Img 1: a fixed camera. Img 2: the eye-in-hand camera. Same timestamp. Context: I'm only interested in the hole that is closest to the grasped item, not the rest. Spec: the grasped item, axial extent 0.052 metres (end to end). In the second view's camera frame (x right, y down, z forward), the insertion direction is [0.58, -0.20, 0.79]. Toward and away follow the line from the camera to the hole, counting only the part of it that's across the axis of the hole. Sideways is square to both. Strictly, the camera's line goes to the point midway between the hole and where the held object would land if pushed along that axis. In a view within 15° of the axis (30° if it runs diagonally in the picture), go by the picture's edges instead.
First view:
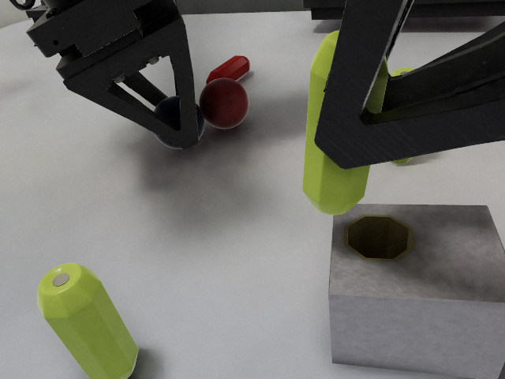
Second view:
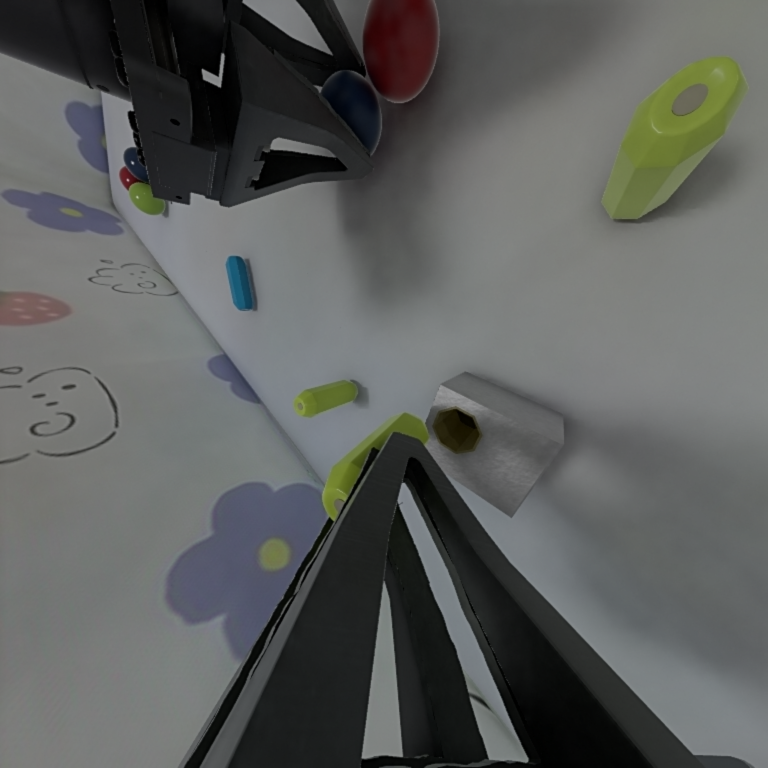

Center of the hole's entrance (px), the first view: (378, 236)
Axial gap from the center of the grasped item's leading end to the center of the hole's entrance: 15.5 mm
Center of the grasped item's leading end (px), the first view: (331, 201)
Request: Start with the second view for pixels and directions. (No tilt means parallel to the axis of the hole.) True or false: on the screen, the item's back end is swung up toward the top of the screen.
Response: False
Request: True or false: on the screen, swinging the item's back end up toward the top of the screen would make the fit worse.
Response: False
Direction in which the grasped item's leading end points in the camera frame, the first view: [0.03, 0.77, 0.64]
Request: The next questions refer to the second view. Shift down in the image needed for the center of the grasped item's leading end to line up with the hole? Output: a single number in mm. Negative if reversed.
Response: 13.5
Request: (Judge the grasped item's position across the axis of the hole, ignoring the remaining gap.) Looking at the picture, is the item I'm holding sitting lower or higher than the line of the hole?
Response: higher
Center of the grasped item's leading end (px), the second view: (412, 427)
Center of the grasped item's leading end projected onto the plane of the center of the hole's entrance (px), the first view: (332, 237)
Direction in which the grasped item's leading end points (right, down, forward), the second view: [0.48, -0.28, 0.83]
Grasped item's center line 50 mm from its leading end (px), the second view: (344, 503)
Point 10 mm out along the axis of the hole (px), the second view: (448, 438)
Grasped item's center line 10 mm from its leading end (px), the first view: (334, 177)
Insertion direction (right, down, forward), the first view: [0.15, 0.79, 0.59]
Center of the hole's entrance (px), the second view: (455, 430)
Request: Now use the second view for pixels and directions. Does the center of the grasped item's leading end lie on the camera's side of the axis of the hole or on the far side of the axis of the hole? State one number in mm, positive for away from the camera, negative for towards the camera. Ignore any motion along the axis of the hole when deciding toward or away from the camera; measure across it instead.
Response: 6.7
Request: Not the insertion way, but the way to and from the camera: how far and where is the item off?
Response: 6.7 mm too far from the camera
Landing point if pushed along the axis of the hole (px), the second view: (427, 416)
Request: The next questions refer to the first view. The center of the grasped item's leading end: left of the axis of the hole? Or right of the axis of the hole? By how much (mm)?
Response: Left, 15.0 mm
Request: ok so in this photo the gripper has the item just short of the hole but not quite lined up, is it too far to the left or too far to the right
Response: too far to the left
